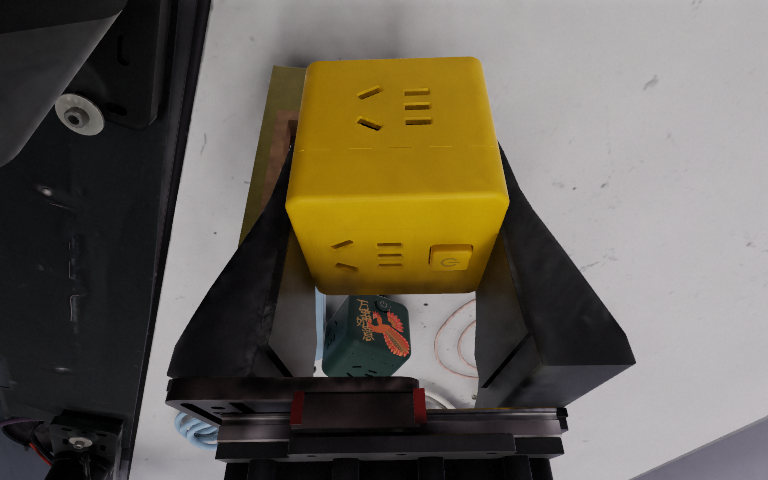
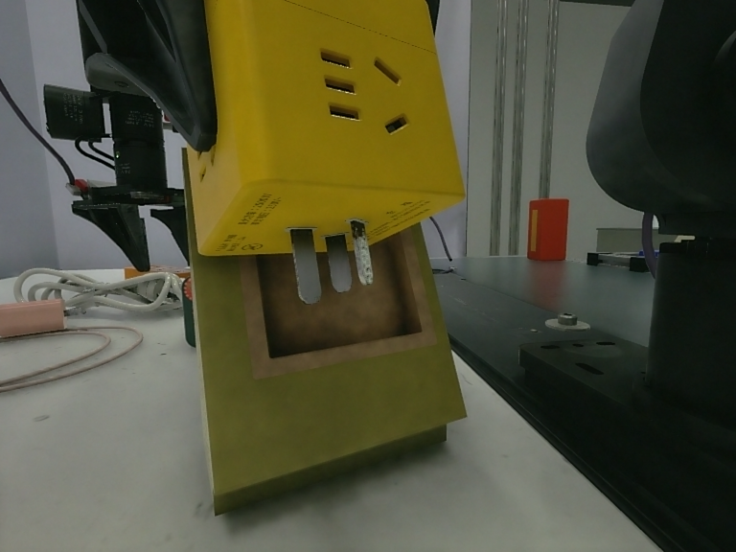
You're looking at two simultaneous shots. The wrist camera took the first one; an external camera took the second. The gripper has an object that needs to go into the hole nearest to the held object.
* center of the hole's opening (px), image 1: (347, 175)
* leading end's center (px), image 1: (396, 231)
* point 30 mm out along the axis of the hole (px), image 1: (349, 132)
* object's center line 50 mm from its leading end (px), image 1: (395, 142)
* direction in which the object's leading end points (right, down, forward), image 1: [0.03, 0.53, 0.85]
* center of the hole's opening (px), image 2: (339, 267)
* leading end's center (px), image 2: (276, 175)
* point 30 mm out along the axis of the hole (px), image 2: (370, 239)
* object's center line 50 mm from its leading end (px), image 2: (343, 94)
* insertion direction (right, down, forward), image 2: [-0.40, 0.28, 0.87]
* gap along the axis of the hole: 11 mm
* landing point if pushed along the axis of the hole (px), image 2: (271, 189)
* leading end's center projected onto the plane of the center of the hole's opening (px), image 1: (393, 242)

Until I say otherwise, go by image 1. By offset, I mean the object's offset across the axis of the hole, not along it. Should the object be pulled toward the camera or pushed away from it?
pushed

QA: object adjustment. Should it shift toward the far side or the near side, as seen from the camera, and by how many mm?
Far side, 31 mm

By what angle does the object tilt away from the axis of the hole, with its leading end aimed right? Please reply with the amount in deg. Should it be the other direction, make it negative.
8

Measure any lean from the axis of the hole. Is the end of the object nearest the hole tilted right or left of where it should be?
right

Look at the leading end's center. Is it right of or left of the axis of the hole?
right

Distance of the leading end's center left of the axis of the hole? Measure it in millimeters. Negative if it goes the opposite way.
-24

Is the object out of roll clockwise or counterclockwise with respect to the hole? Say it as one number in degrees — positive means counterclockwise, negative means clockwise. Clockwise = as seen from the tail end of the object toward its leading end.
1

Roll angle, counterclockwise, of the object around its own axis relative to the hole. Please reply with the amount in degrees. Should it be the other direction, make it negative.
1

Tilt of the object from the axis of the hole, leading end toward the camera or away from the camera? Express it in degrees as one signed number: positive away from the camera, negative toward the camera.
-6
